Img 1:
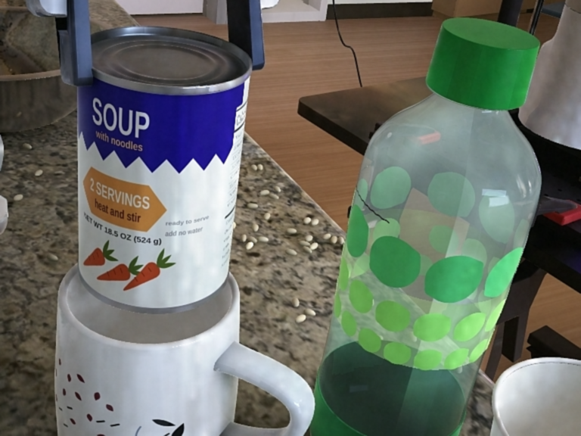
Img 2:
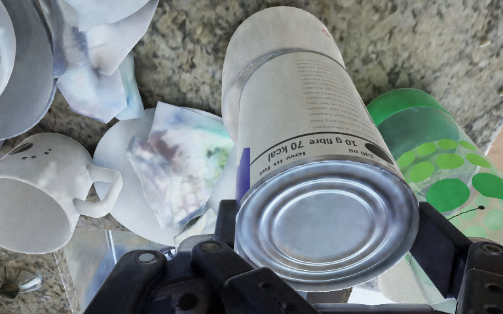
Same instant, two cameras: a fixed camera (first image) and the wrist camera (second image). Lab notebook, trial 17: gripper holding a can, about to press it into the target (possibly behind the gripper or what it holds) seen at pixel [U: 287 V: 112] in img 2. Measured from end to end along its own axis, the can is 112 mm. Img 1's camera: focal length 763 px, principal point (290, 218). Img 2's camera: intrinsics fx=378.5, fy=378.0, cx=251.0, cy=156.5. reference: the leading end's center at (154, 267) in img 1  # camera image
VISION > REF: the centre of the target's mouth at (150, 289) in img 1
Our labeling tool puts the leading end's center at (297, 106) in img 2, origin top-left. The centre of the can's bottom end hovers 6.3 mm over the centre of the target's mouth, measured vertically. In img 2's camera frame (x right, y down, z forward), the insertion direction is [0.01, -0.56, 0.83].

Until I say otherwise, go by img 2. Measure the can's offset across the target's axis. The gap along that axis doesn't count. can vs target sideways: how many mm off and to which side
6.8 mm, right
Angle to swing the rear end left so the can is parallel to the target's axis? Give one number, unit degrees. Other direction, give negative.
0.6
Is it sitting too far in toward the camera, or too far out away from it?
Too far in toward the camera
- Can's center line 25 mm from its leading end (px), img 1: (156, 225)
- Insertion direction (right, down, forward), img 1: [-0.12, 0.86, 0.50]
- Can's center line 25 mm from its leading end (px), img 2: (301, 125)
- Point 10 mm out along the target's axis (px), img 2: (288, 119)
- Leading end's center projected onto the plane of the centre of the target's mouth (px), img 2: (296, 101)
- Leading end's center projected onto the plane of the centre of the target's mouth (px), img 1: (154, 278)
